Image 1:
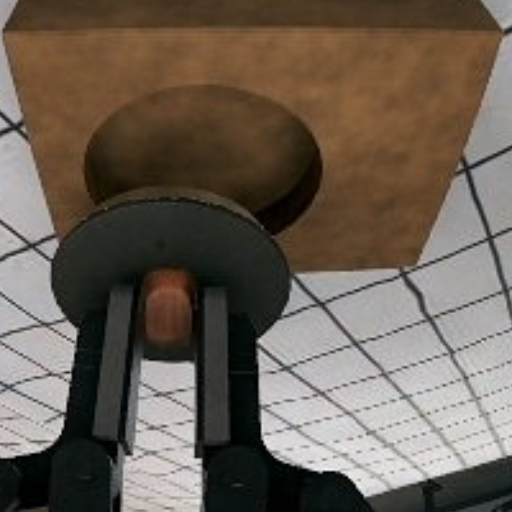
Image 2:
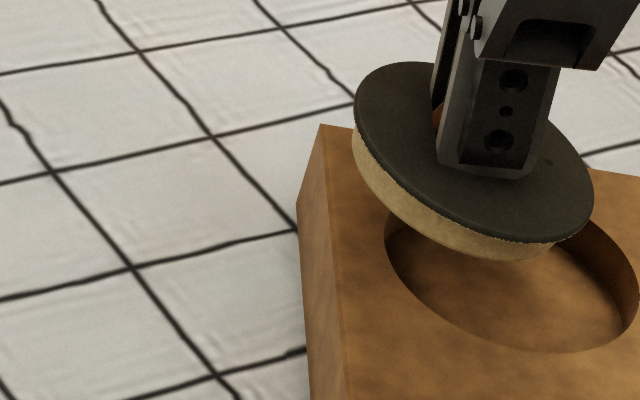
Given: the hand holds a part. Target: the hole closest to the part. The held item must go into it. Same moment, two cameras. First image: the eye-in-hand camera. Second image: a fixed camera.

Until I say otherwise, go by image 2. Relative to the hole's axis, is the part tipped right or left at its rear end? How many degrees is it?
right, 9°
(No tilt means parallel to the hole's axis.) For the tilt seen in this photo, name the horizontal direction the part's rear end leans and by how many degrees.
Right, 9°
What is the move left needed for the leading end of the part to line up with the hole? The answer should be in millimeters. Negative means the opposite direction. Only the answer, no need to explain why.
-18.6
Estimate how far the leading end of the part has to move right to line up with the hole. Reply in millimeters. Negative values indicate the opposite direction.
18.6
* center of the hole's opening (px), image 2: (512, 261)
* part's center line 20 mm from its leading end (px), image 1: (168, 322)
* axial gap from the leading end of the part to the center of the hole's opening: 13.8 mm
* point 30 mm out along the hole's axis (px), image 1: (201, 278)
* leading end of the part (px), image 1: (171, 263)
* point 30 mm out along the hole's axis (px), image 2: (551, 160)
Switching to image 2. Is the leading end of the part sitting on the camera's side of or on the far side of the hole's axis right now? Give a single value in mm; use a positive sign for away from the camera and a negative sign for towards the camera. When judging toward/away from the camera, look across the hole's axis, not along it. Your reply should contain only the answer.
2.2
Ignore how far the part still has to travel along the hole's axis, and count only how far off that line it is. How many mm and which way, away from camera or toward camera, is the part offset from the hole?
2.2 mm away from the camera.
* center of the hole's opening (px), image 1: (202, 181)
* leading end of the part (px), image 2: (455, 182)
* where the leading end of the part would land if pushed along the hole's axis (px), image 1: (173, 222)
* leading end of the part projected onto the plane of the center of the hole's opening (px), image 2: (439, 228)
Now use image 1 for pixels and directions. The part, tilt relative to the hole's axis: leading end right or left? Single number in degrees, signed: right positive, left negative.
0
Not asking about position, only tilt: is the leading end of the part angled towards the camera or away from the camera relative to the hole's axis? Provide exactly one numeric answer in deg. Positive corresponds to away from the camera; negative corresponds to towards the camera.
10
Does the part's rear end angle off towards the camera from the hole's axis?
yes
